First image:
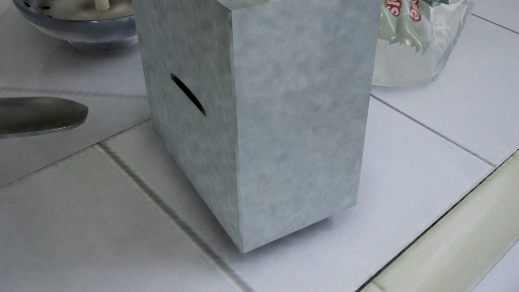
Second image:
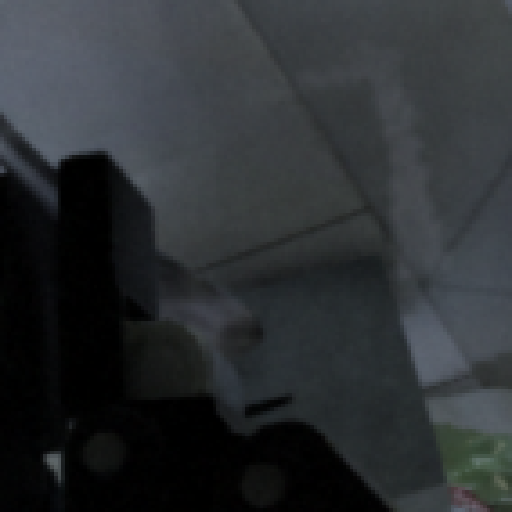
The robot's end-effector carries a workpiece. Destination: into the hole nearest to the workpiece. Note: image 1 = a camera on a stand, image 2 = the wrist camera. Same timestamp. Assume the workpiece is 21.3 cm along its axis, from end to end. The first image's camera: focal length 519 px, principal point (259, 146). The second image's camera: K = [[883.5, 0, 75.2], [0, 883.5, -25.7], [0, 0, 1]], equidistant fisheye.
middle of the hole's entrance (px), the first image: (186, 91)
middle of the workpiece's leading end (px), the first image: (87, 109)
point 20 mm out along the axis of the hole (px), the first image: (121, 109)
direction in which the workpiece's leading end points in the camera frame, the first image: [0.81, -0.12, 0.58]
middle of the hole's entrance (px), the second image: (244, 412)
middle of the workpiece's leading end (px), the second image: (235, 356)
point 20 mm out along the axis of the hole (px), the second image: (225, 376)
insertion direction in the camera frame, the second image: [0.37, 0.79, 0.48]
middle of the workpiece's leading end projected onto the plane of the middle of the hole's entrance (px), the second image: (261, 409)
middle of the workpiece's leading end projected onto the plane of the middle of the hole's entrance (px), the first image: (180, 83)
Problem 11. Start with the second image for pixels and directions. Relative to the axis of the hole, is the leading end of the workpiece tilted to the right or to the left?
right
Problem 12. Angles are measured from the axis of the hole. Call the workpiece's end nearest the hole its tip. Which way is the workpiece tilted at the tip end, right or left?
Right
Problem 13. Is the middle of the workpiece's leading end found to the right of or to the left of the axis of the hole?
right
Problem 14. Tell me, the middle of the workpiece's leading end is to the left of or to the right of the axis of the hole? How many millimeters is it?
right, 4.4 mm
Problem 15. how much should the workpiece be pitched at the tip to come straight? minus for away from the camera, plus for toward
+13°
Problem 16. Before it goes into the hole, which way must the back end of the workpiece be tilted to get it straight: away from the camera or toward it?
The back end must be tilted 13° away from the camera.
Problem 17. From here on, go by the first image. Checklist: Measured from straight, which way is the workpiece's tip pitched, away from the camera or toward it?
The tip is pitched 11° away from the camera.
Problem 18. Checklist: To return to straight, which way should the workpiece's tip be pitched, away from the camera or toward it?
The tip should be pitched 11° toward the camera.
